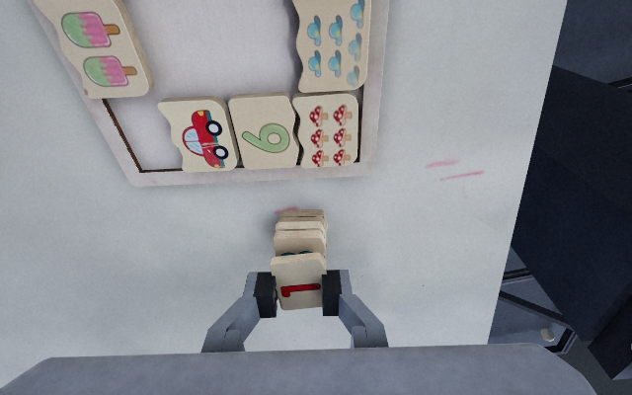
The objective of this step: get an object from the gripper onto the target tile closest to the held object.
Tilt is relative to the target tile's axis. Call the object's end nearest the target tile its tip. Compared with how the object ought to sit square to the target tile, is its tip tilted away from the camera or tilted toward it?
Away from the camera
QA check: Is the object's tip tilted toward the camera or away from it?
The tip is tilted 8° away from the camera.
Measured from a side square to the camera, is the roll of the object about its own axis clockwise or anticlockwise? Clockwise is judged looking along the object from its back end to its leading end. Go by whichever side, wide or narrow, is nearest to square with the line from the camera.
Anticlockwise
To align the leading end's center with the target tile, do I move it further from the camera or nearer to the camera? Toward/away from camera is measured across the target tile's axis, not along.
Nearer
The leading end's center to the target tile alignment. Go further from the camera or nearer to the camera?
Nearer
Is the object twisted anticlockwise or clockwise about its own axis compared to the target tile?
Anticlockwise
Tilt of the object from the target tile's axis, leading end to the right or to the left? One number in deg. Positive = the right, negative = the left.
0
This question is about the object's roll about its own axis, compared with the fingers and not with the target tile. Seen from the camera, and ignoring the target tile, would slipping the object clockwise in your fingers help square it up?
Yes
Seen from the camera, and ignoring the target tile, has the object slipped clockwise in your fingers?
No
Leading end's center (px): (302, 278)
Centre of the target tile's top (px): (300, 260)
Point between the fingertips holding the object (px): (299, 276)
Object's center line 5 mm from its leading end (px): (301, 285)
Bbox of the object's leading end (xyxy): [270, 251, 330, 302]
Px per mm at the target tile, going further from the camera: 1.1
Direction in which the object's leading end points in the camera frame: [-0.02, -0.50, 0.86]
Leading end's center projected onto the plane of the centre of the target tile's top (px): (302, 264)
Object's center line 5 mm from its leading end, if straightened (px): (301, 286)
